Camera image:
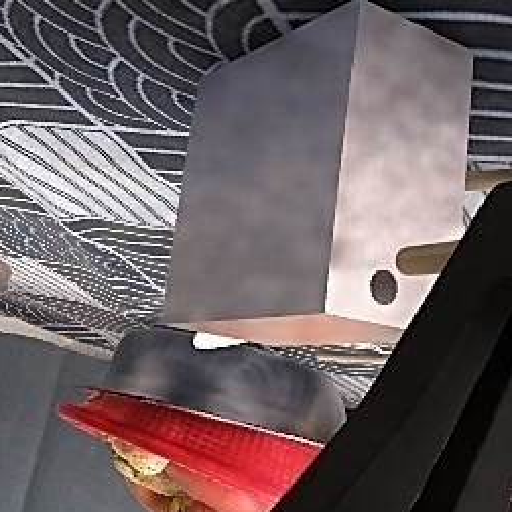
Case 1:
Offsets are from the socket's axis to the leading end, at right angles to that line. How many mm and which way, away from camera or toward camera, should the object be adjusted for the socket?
2.0 mm away from the camera.
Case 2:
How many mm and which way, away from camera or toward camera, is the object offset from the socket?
2.0 mm toward the camera.
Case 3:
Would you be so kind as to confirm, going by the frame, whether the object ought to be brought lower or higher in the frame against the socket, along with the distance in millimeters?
Lower, 3.4 mm
